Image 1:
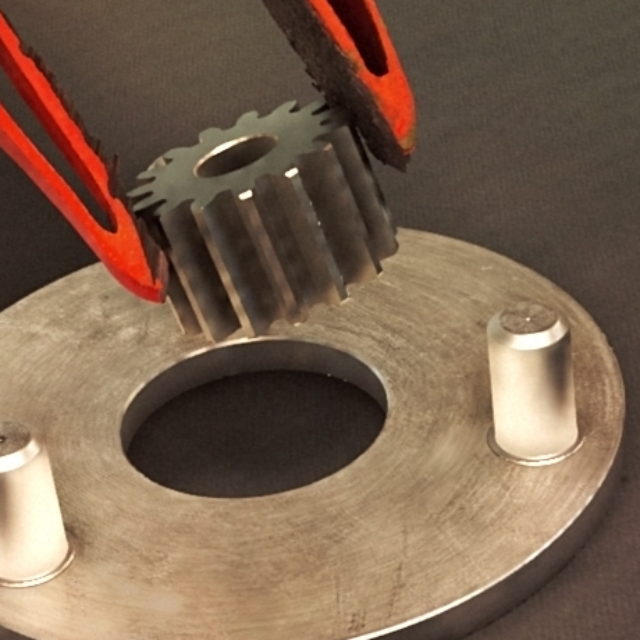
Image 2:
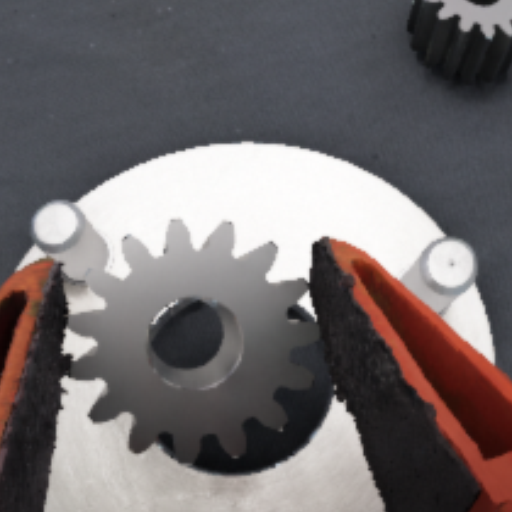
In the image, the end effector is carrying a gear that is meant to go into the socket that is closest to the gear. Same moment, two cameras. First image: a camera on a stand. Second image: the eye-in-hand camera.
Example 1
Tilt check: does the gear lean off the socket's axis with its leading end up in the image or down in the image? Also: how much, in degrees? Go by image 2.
14° up

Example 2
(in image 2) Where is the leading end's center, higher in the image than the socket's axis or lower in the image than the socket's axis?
Higher

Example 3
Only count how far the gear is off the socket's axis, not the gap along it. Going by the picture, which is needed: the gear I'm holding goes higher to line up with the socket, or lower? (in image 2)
lower

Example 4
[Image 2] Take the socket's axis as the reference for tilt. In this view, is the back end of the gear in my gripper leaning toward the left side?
No
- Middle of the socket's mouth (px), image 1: [253, 413]
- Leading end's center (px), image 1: [288, 280]
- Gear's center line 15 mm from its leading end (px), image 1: [257, 207]
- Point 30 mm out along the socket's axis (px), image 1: [231, 278]
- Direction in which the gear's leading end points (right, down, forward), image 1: [0.37, 0.84, 0.39]
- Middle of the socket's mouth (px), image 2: [233, 378]
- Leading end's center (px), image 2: [186, 333]
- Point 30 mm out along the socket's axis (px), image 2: [227, 365]
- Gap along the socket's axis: 30.2 mm
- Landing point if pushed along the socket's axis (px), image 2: [200, 353]
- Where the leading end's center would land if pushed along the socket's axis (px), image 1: [308, 417]

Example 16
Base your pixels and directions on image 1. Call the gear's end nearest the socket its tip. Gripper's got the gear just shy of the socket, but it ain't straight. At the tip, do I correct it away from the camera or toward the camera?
Away

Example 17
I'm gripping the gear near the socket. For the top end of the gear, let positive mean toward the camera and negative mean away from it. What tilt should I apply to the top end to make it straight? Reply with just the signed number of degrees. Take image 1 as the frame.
10

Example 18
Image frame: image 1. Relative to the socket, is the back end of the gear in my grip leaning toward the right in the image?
No
